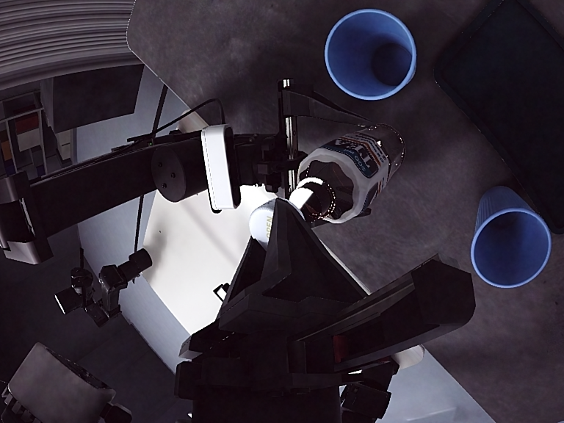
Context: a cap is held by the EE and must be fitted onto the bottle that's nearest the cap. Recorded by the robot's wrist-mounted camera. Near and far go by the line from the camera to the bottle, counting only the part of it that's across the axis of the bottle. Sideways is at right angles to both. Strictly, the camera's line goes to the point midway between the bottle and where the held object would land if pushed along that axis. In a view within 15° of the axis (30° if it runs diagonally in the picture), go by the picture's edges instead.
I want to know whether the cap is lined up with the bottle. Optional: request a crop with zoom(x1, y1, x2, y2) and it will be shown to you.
zoom(250, 150, 350, 250)
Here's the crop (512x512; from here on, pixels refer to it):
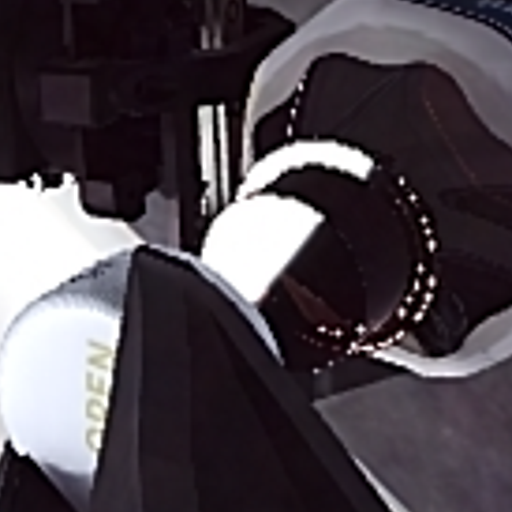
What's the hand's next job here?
It's lined up and straight, so slide it straight on.
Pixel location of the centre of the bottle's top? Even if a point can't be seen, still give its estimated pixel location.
(280, 285)
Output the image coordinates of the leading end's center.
(175, 368)
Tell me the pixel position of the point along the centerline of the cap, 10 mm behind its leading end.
(125, 404)
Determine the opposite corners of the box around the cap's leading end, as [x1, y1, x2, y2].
[71, 244, 288, 484]
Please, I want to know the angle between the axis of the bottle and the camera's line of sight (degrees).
37.3°
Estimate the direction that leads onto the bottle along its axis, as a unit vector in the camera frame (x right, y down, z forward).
[0.55, -0.38, 0.75]
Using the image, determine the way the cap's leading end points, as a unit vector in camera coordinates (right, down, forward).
[0.55, -0.37, 0.74]
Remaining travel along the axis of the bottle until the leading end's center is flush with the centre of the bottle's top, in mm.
25.2 mm
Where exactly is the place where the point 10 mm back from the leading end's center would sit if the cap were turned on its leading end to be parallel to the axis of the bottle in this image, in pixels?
(126, 405)
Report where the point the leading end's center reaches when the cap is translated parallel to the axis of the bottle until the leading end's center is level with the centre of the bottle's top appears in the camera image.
(282, 288)
